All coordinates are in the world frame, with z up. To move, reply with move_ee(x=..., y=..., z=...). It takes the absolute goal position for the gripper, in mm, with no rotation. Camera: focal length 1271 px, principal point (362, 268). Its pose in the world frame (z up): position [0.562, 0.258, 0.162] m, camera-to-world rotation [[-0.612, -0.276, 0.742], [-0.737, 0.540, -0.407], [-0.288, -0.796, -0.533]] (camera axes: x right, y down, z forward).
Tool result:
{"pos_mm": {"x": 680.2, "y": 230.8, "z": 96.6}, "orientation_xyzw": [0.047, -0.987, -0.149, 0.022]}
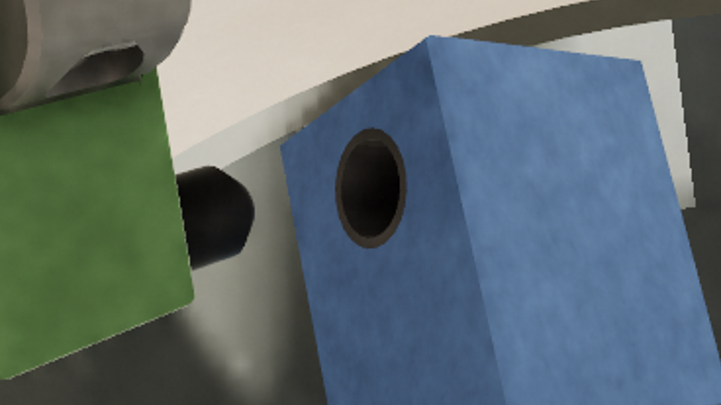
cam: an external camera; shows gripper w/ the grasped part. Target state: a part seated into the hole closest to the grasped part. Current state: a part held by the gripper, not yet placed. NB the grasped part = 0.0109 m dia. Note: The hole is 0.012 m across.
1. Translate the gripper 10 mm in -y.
move_ee(x=680.2, y=220.8, z=96.6)
